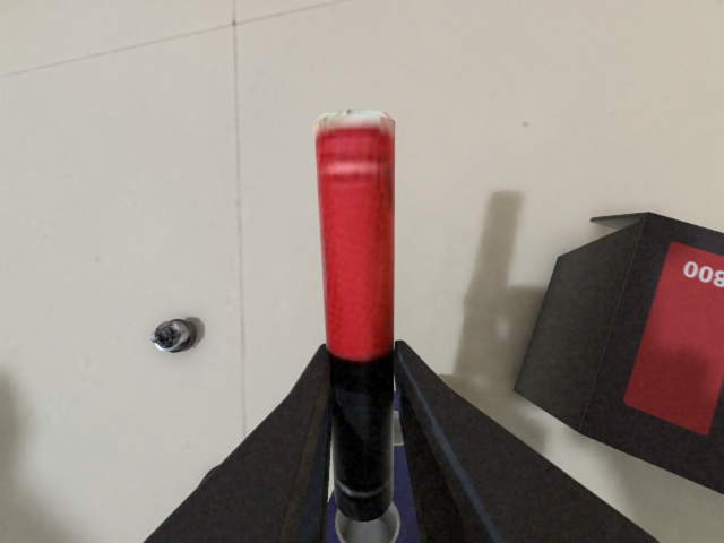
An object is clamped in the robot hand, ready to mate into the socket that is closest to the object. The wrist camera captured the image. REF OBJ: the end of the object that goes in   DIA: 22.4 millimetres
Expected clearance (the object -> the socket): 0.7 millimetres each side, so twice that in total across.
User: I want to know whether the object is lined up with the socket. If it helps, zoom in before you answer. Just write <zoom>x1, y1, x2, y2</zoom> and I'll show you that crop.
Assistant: <zoom>220, 243, 520, 543</zoom>
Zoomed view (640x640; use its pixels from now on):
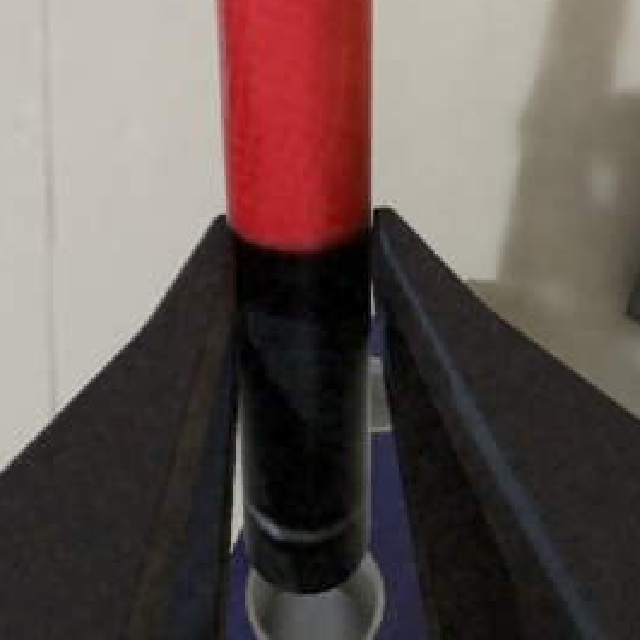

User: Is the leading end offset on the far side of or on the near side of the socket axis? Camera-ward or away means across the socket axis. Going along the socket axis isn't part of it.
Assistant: near side

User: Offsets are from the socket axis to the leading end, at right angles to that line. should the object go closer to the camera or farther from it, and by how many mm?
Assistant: farther from the camera, 2.0 mm

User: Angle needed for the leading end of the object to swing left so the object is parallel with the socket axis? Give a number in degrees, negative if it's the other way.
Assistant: +1

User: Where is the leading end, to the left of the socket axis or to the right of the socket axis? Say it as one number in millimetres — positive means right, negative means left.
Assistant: -1.5
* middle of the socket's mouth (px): (314, 589)
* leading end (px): (306, 538)
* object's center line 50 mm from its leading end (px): (300, 295)
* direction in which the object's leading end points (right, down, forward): [0.02, 0.97, 0.26]
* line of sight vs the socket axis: 36°
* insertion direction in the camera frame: [0.00, 0.96, 0.26]

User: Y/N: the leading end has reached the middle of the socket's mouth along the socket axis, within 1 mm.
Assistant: no
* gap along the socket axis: 15.1 mm
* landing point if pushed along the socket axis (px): (306, 600)
